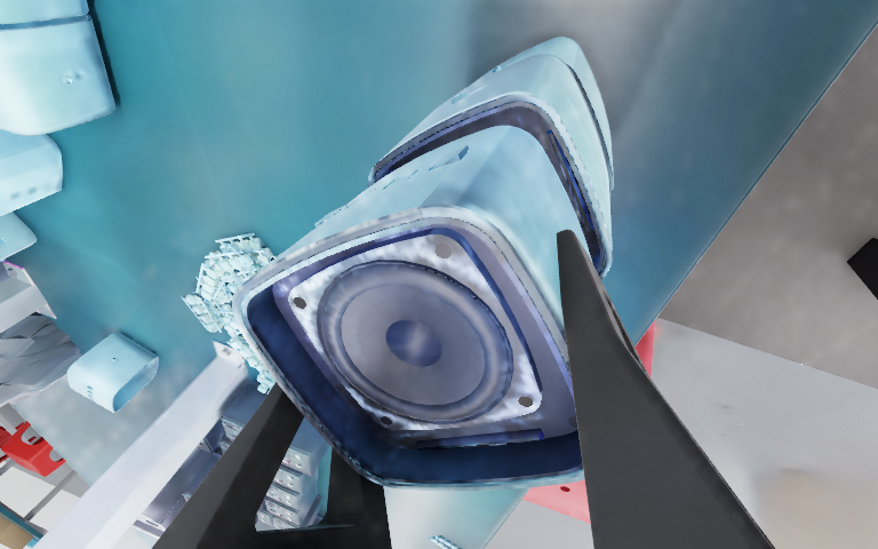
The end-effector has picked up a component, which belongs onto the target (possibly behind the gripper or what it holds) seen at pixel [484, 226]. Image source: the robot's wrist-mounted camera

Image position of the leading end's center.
(471, 252)
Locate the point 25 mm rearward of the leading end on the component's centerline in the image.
(453, 290)
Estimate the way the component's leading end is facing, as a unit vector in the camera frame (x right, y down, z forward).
[0.29, -0.50, 0.81]
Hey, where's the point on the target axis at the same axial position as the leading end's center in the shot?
(480, 235)
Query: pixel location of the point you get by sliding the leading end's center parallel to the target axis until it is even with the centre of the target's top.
(475, 244)
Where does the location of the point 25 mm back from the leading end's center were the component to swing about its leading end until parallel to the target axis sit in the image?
(452, 297)
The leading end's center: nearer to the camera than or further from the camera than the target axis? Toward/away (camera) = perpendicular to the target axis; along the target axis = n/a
Further
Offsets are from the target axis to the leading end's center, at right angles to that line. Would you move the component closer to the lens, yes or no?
Yes
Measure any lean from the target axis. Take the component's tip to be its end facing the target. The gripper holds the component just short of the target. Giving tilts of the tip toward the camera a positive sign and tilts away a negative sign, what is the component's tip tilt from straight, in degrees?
-6°
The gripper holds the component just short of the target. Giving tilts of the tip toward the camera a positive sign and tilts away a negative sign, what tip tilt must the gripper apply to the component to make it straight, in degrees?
+6°
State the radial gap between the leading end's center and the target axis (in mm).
8.3 mm
